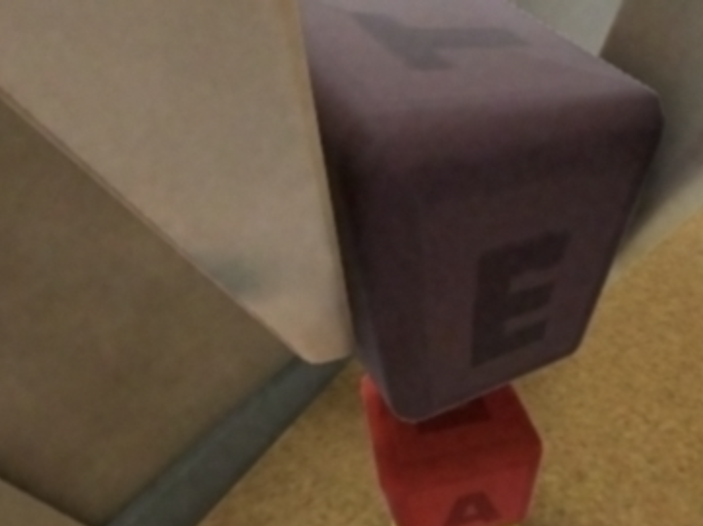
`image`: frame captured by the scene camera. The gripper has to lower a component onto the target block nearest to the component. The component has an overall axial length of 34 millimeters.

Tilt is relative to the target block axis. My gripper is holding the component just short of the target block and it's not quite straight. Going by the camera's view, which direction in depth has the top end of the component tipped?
Toward the camera
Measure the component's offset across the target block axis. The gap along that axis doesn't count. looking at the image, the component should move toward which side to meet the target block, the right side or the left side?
the left side
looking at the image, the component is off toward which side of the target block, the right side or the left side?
the right side
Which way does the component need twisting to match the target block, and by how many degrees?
Clockwise, 15°
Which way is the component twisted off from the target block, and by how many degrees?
Counterclockwise, 15°
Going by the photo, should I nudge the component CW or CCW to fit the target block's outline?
Nudge it 15° CW.
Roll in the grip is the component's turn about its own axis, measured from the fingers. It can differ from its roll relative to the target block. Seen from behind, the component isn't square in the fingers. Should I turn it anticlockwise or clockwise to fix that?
clockwise
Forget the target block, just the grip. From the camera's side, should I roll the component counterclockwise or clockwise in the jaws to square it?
clockwise
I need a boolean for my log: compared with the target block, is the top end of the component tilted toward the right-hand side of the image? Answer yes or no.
yes
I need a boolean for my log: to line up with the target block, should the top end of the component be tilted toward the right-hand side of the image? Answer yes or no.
no
